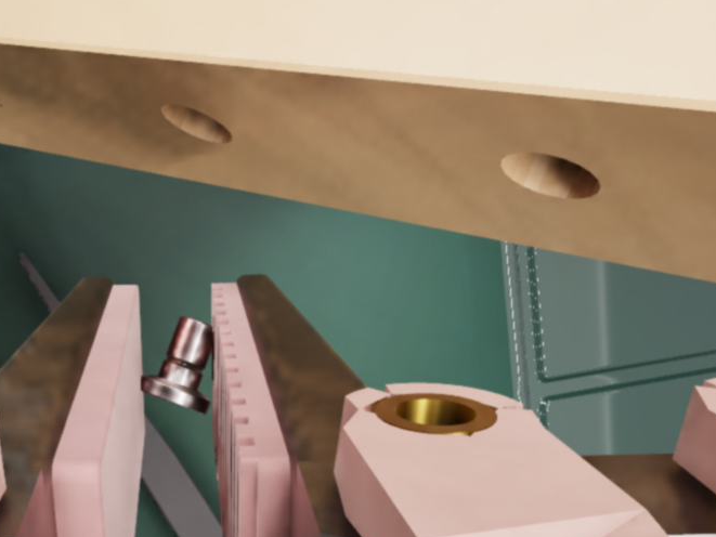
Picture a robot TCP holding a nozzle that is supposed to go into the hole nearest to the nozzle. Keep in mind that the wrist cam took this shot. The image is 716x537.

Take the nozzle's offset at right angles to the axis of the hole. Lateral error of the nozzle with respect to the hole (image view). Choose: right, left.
Right

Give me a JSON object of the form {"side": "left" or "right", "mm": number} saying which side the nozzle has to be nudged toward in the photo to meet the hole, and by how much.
{"side": "left", "mm": 9.0}

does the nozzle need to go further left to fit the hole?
yes

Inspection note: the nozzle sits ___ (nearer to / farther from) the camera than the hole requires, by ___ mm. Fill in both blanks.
Nearer to, 3.2 mm

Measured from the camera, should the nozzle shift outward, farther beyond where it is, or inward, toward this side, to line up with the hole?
Outward
